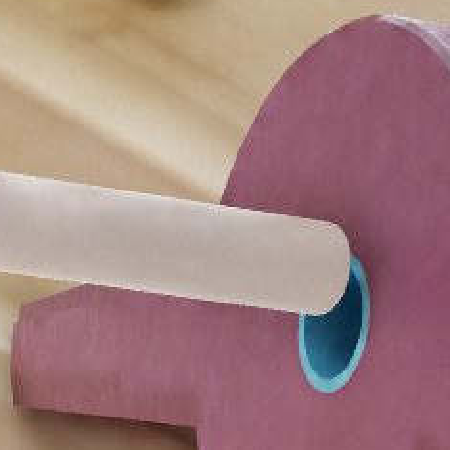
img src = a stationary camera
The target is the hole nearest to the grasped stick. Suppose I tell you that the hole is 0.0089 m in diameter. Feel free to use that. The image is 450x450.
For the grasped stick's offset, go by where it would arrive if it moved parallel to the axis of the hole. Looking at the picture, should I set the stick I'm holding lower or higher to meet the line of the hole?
lower

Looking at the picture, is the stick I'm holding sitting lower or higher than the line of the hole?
higher

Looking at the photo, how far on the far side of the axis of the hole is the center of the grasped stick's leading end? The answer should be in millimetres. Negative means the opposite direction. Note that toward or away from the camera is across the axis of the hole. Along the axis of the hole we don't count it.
-3.4

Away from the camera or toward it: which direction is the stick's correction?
Away from the camera.

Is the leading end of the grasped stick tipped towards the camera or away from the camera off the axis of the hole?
away

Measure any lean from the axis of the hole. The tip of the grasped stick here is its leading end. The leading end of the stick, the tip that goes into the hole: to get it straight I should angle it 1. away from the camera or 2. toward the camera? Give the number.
2

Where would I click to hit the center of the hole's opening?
(333, 321)

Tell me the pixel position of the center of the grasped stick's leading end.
(327, 269)

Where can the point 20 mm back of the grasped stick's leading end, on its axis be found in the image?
(90, 234)

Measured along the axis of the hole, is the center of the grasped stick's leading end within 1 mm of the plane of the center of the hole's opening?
no

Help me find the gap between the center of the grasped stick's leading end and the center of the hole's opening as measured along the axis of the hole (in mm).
2.9 mm

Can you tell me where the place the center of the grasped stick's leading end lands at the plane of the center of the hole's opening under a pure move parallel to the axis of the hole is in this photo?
(361, 273)
